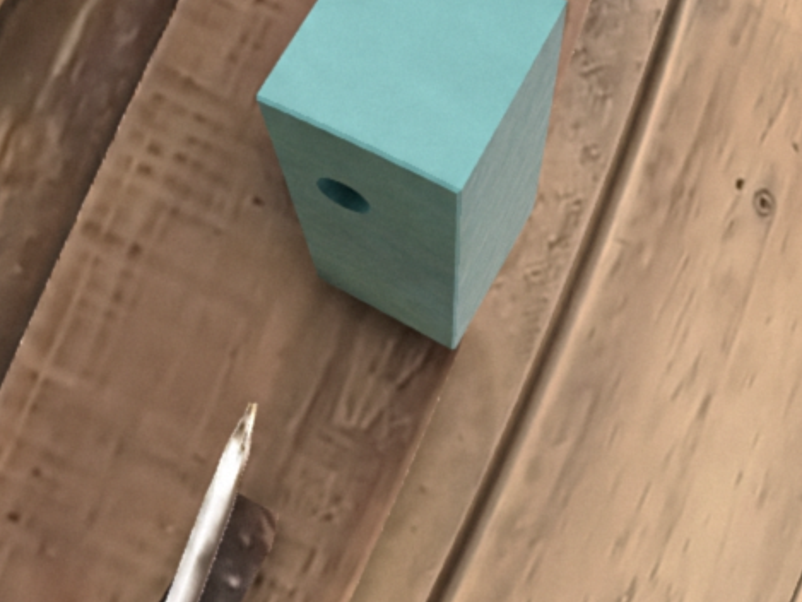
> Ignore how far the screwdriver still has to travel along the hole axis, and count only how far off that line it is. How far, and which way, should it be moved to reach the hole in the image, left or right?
4 mm left

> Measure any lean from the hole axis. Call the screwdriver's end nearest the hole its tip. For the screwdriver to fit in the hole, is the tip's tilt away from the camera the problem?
Yes

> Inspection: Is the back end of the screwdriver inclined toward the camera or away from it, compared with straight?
The back end is inclined 3.2° toward the camera.

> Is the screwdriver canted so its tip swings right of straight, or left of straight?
Left

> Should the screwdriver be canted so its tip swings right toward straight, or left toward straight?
Right

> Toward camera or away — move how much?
2 mm away from the camera.

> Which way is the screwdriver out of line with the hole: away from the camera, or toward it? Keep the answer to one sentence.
It is out of line toward the camera.
